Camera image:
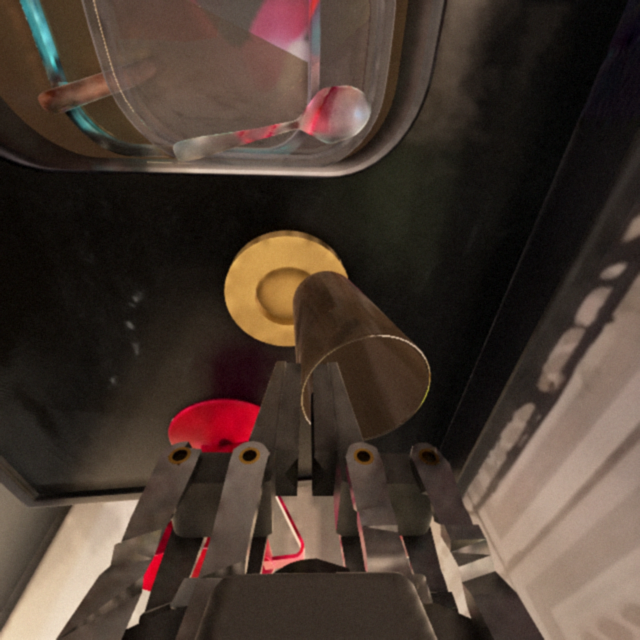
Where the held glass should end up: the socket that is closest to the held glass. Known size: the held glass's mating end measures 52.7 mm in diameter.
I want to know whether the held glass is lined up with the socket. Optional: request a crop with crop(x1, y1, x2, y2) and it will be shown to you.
crop(180, 220, 480, 520)
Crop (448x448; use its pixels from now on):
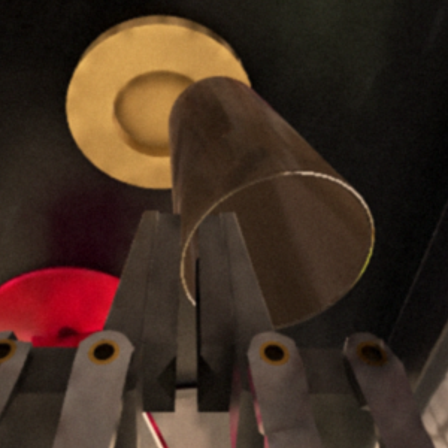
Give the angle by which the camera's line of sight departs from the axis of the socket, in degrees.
29
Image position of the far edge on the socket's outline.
(168, 157)
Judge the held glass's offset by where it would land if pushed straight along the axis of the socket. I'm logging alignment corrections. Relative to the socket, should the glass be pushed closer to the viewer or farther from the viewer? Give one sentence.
It should be pushed closer to the viewer.
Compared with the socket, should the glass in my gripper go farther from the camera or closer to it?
It should go closer to the camera.
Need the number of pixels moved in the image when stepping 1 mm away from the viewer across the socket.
1.6
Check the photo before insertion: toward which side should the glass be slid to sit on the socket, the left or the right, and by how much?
The left, 28.3 mm
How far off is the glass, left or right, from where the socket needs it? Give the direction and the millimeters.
28.3 mm right
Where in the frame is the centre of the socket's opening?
(162, 116)
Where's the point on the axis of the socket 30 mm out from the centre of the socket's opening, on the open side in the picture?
(162, 147)
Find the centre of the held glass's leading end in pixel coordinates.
(215, 120)
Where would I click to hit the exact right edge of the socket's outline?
(211, 111)
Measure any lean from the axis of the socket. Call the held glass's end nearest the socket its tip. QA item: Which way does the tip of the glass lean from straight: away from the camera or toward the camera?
The tip leans 6° away from the camera.
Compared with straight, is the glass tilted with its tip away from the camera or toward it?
It's tilted with its tip away from the camera.
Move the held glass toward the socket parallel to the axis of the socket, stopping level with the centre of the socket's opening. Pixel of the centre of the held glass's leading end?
(214, 116)
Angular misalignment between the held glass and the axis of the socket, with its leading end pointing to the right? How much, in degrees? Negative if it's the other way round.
-5
